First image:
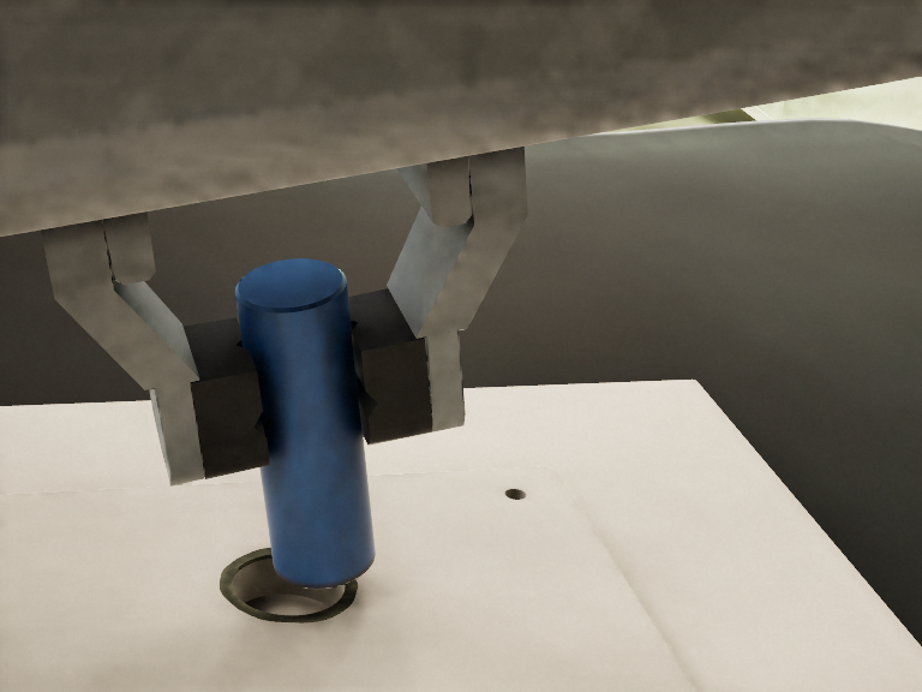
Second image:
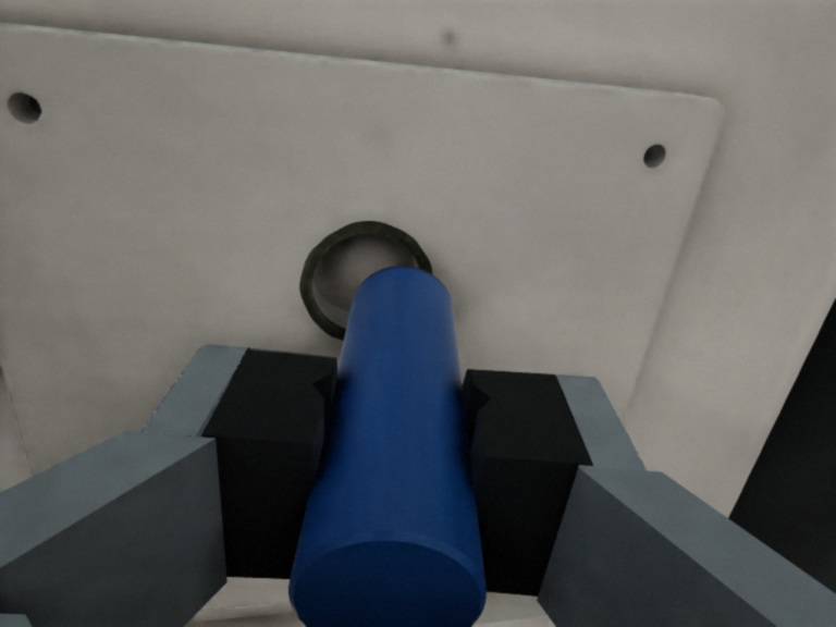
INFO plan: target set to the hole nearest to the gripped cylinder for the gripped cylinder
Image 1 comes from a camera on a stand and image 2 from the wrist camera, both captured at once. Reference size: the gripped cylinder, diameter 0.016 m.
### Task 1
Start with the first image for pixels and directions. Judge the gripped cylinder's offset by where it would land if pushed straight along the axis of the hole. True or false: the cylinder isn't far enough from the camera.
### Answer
True
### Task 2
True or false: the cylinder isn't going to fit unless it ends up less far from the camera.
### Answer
False
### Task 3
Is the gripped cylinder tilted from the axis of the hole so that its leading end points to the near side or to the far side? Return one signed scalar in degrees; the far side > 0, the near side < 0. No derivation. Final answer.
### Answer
+5
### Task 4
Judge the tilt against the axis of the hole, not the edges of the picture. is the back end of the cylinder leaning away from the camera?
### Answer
no
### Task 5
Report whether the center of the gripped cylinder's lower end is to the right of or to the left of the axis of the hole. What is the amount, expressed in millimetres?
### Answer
right, 5.4 mm
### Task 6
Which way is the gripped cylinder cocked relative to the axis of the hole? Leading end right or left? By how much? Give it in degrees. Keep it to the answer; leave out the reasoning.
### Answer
right, 9 deg
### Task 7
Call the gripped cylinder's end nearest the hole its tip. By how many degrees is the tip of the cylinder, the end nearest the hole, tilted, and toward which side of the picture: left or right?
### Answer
9° to the right
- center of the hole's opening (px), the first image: (288, 583)
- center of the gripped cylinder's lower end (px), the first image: (324, 559)
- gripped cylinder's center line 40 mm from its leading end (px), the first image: (296, 337)
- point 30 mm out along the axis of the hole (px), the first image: (299, 414)
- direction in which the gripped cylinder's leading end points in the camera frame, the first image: [0.06, 0.86, 0.50]
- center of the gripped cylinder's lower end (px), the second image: (402, 310)
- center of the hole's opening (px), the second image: (367, 285)
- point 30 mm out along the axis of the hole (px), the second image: (392, 392)
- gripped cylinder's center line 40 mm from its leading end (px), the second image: (391, 513)
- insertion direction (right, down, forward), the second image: [-0.18, -0.45, 0.87]
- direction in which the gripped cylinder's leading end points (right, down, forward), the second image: [0.00, -0.48, 0.88]
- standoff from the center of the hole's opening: 5.2 mm
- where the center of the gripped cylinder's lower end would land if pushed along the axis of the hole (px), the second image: (397, 296)
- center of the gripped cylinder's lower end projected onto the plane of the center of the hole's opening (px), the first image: (322, 587)
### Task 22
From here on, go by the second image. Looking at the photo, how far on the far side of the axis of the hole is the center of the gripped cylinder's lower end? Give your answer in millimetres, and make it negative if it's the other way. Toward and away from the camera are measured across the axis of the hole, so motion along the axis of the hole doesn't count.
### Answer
+3.4
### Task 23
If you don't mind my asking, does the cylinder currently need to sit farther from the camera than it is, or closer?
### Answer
closer
